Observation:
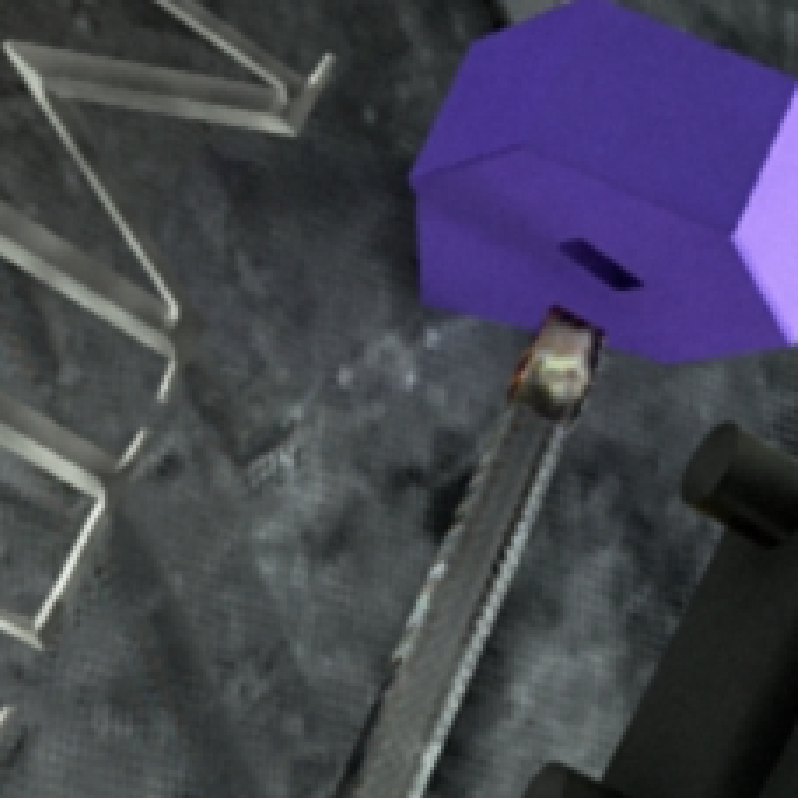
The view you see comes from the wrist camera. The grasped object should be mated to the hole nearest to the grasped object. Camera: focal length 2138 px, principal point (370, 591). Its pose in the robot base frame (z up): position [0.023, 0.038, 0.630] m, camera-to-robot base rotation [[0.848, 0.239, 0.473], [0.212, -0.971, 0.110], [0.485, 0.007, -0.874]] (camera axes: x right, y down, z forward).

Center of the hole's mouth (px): (599, 265)
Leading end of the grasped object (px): (580, 318)
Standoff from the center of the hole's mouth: 4.6 mm
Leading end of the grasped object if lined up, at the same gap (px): (581, 306)
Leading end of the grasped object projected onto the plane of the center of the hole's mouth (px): (598, 277)
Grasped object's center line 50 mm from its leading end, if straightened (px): (375, 780)

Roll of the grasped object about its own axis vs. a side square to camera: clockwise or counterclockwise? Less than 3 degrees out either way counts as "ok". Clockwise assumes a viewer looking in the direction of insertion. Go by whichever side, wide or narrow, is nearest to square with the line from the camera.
Clockwise

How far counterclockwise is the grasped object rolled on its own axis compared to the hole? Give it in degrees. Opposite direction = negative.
10

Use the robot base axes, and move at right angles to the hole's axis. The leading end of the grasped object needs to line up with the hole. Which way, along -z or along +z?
+z

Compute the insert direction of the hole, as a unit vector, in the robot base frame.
[0.23, 0.97, 0.00]

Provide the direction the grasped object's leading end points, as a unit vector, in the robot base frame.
[0.21, 0.98, 0.00]

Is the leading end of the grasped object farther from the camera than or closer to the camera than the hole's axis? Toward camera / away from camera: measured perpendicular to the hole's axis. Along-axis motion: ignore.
Farther

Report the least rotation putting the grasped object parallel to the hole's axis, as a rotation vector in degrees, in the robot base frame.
[0, 0, -1]
